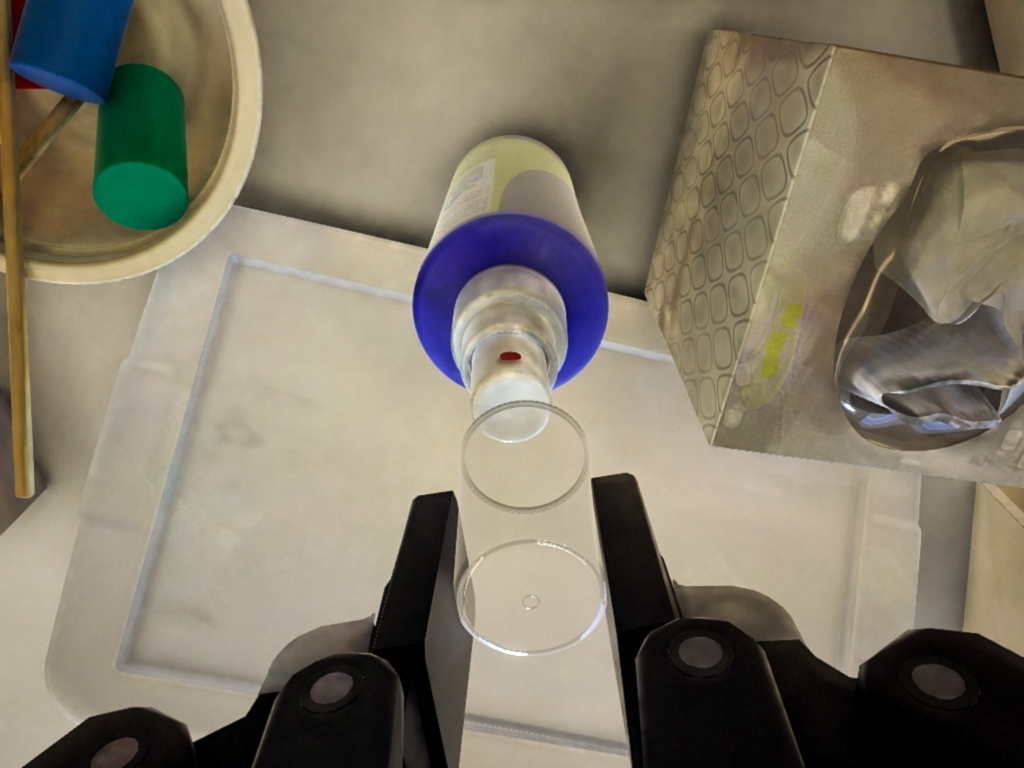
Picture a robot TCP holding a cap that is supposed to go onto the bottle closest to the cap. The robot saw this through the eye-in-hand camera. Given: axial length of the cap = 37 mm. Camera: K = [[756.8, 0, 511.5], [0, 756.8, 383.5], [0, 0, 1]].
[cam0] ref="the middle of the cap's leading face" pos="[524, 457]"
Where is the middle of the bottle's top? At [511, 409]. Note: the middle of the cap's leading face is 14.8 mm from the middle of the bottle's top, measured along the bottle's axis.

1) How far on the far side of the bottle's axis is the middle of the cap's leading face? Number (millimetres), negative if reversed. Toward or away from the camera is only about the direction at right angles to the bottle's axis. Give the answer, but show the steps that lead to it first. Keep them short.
Leading end at [524, 457], bottle at [511, 409]
Gap along the axis ≈ 14.8 mm
Pushed straight on, it lands at [523, 417]
Its miss has a component of 8.8 px to the far side
Scale that way ≈ 4.53 px/mm
Offset = 8.8 / 4.53 = 1.9 mm
Answer: 1.9
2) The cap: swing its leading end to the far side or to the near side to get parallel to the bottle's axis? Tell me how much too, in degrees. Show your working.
If it were straight, the cap would be seen about 32° from end-on
It's seen about 31° from end-on
Its back end leans 32 - 31 = 1° to the near side, so its leading end points to the far side
Answer: Near side, 1 degree
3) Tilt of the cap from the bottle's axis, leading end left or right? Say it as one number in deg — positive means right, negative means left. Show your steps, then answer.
Leading end at [524, 457]
30 mm back along its center line: [529, 568]
If it were straight, that would be at [527, 568]
The difference has a component of 2.1 px right
At about 7.04 px/mm, that's 2.1 / 7.04 = 0.3 mm
Its back end leans asin(0.3 / 30) = 1° that way, so its leading end points left
Answer: -1
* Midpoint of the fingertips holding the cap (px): [529, 533]
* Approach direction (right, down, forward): [0.00, -0.44, 0.90]
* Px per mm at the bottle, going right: 5.1
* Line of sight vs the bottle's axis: 28 degrees
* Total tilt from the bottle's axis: 1 degree
